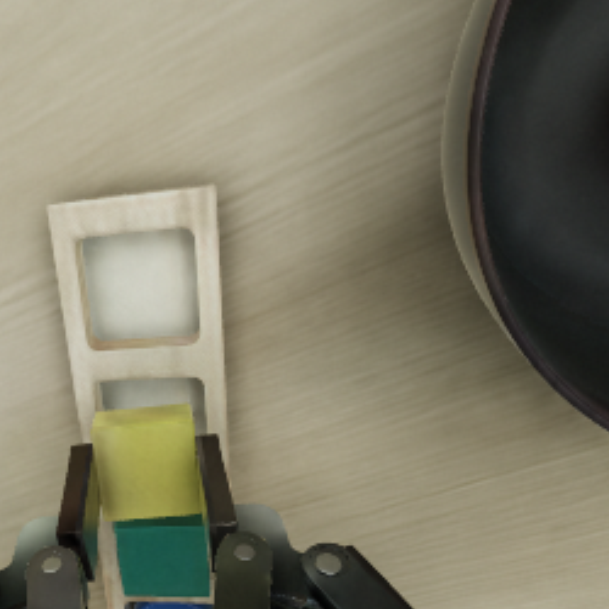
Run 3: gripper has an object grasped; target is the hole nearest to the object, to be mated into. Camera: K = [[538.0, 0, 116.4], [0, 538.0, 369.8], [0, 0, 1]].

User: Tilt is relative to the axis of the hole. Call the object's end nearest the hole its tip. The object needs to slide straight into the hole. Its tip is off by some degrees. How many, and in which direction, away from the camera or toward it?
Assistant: 6 degrees, away from the camera.

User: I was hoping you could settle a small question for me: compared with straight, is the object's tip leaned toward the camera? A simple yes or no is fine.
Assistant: No
